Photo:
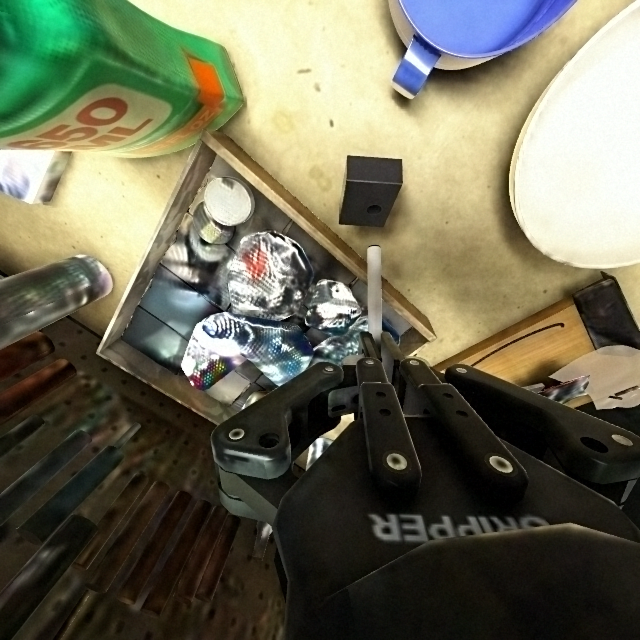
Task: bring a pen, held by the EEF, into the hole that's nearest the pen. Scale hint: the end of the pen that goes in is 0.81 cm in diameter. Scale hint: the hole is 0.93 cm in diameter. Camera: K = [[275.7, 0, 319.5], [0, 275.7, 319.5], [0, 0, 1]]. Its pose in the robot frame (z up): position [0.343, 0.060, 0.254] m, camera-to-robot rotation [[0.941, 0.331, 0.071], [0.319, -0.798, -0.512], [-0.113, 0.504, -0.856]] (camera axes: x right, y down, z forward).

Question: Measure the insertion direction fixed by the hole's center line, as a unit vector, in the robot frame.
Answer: [-0.25, 0.65, -0.71]
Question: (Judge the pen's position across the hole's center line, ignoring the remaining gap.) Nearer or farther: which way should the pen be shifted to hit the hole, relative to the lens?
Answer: Farther
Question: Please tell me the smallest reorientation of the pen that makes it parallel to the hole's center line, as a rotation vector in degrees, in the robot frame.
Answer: [-6, -3, -1]
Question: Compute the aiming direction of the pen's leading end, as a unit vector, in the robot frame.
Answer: [-0.30, 0.72, -0.62]
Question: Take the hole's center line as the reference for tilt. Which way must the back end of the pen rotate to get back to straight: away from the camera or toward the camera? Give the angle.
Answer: Toward the camera, 7°
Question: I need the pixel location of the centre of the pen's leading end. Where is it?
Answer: (374, 246)
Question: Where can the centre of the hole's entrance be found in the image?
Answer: (374, 209)
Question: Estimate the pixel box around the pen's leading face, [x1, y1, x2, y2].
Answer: [367, 244, 380, 249]
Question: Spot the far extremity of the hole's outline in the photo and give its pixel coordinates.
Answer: (374, 214)
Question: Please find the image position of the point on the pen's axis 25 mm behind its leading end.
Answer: (374, 286)
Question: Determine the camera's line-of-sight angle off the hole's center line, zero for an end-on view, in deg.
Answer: 53
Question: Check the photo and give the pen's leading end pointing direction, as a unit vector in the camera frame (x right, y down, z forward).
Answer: [0.02, -0.99, 0.14]
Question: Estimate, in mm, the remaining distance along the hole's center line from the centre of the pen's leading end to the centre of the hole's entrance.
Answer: 28.0 mm
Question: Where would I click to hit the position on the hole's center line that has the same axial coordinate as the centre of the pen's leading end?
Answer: (374, 248)
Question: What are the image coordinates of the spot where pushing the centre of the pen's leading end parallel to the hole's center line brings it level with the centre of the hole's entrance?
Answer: (374, 207)
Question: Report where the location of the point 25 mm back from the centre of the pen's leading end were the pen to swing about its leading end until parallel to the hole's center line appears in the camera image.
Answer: (374, 284)
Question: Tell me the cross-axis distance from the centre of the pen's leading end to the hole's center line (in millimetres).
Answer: 2.0
